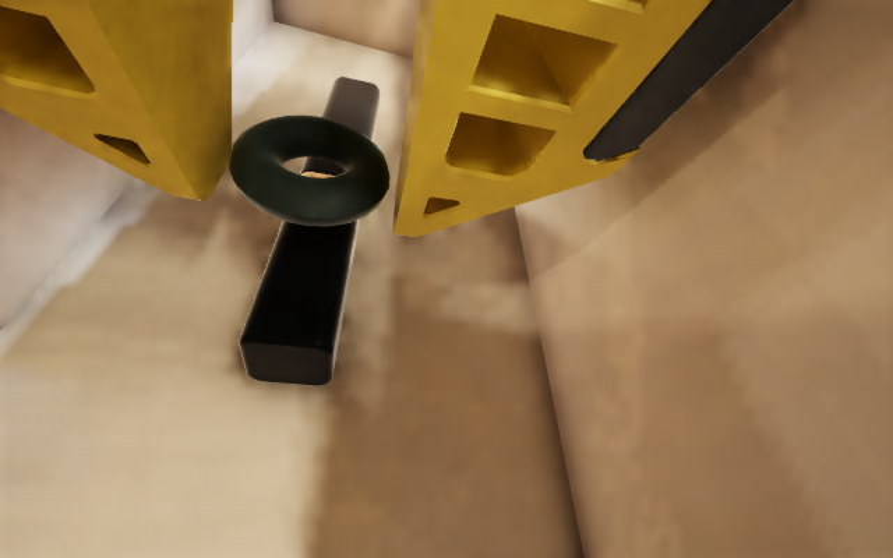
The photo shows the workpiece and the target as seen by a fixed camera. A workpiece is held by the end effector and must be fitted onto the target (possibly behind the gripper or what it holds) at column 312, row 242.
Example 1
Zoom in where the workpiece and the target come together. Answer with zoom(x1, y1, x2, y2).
zoom(110, 90, 440, 420)
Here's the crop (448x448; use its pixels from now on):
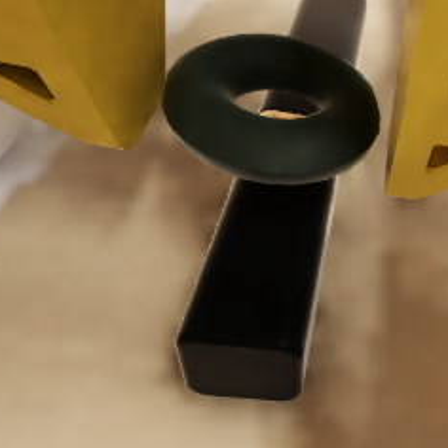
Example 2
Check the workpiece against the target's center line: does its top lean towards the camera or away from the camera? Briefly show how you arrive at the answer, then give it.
If it were straight, the workpiece would be seen about 53° from end-on
It's seen about 55° from end-on
Its top leans 55 - 53 = 2° away from the camera, so its leading end points towards the camera
Answer: away
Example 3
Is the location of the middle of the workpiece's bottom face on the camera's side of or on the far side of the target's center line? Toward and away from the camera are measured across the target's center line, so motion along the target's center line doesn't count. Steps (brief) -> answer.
Leading end at (277, 126), target at (275, 206)
Gap along the axis ≈ 11.4 mm
Pushed straight on, it lands at (277, 190)
Its miss has a component of 15.7 px away from the camera
Scale that way ≈ 4.8 px/mm
Offset = 15.7 / 4.8 = 3.3 mm
Answer: far side
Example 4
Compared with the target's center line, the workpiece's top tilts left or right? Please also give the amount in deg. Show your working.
Leading end at (277, 126)
10 mm back along its center line: (277, 55)
If it were straight, that would be at (276, 56)
The difference has a component of 0.6 px right
At about 8.9 px/mm, that's 0.6 / 8.9 = 0.1 mm
Its top leans asin(0.1 / 10) = 1° that way, so its leading end points left
Answer: 1° right
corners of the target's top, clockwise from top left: (260, 106), (341, 120), (297, 347), (174, 335)
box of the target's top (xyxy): [174, 106, 341, 347]
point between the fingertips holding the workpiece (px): (273, 140)
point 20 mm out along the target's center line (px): (274, 82)
